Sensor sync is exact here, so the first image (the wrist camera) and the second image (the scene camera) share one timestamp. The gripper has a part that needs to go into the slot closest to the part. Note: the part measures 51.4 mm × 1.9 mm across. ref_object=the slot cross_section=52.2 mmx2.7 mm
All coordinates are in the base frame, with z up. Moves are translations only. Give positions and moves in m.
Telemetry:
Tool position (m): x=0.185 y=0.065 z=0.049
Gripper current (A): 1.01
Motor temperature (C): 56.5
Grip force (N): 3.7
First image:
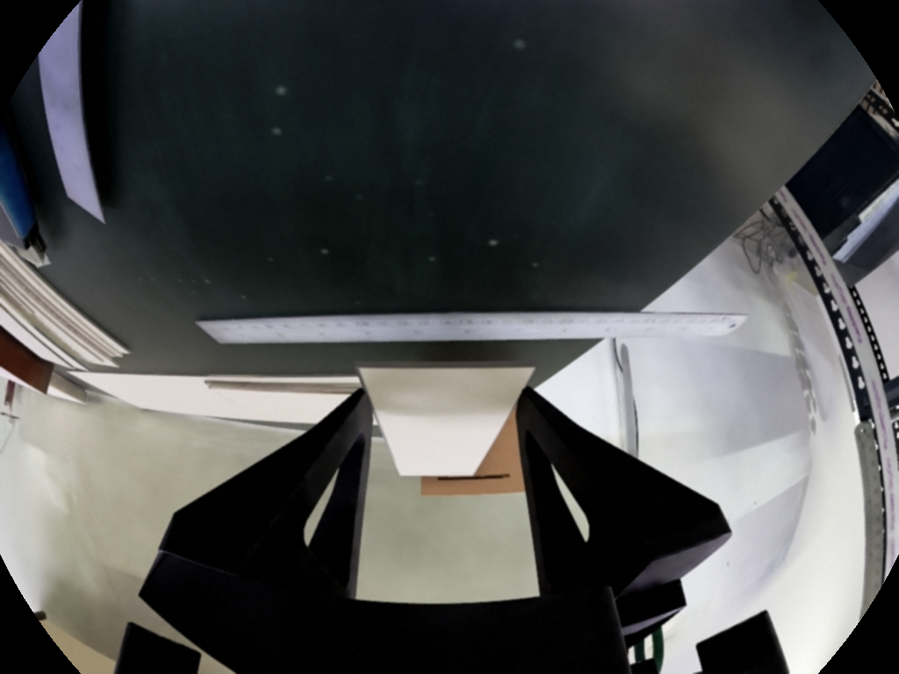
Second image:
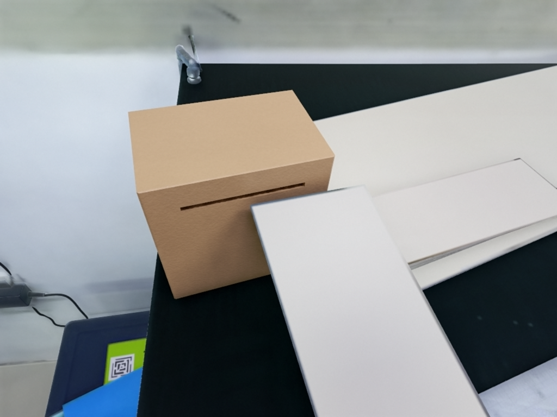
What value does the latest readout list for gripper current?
1.01 A
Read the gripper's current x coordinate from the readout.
0.185
